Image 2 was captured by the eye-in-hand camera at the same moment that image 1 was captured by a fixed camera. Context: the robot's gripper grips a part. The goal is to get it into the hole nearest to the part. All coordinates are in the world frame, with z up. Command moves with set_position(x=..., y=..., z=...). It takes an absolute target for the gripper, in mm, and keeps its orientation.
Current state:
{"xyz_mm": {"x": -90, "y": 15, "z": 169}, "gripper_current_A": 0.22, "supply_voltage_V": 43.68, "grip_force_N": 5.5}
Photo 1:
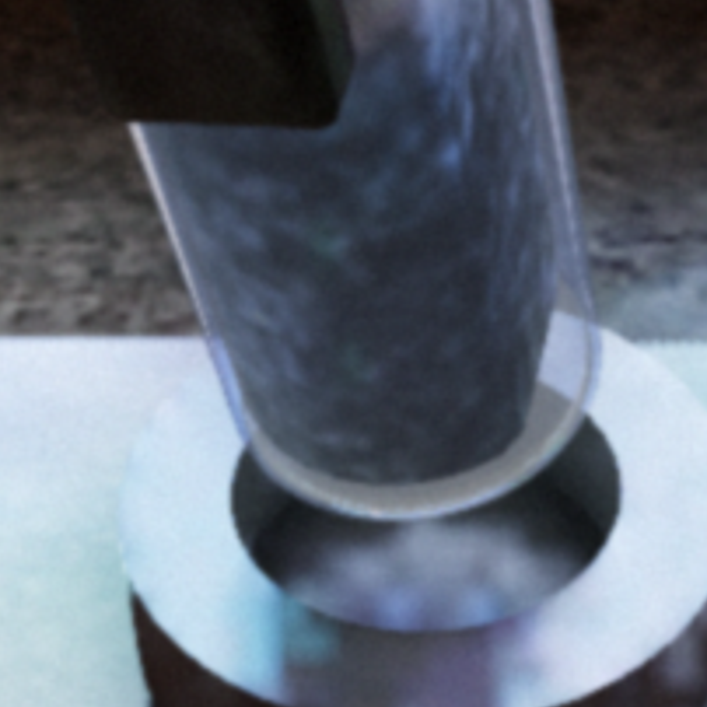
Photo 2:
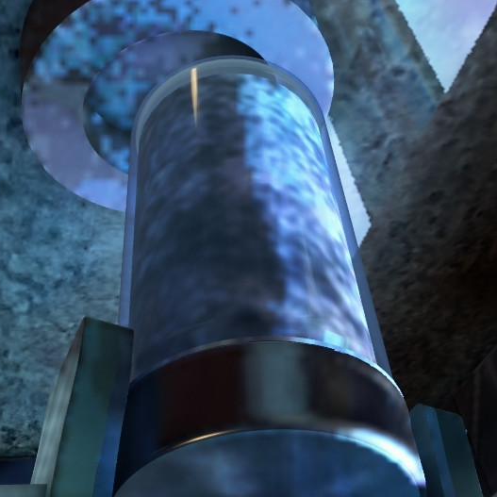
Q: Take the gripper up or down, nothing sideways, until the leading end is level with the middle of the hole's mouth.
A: set_position(x=-90, y=15, z=161)
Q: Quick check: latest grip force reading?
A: 5.5 N
